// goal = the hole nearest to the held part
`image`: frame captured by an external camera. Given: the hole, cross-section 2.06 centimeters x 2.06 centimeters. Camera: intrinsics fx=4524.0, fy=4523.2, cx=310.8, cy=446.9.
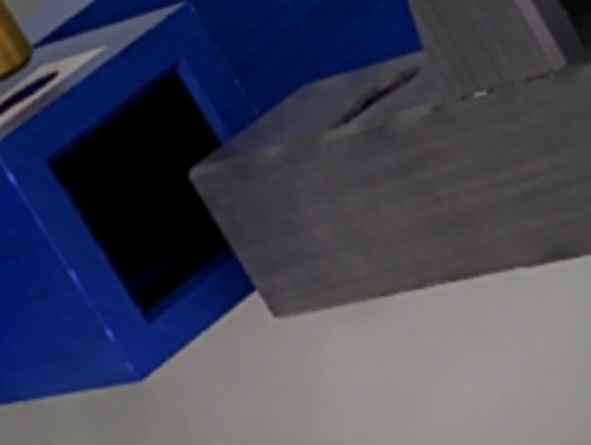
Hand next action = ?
Move the held part 4.6 mm up in the image and 9.0 mm toward the camera. Then guide it straight in.
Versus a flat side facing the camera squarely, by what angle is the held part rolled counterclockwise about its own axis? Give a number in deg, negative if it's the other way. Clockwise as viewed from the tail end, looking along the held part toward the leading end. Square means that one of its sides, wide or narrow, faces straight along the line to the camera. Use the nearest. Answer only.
20
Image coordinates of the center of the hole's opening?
(164, 190)
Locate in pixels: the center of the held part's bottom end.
(289, 202)
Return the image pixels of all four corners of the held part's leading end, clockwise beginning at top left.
(182, 173), (304, 82), (392, 230), (273, 323)
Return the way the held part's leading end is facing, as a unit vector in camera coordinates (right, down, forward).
[-0.53, 0.09, 0.85]
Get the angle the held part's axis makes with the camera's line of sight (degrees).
33°
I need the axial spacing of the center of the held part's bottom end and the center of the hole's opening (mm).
11.1 mm
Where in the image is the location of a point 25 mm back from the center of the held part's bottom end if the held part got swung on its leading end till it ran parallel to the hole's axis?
(408, 175)
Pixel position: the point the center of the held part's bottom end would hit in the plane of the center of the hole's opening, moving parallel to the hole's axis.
(239, 213)
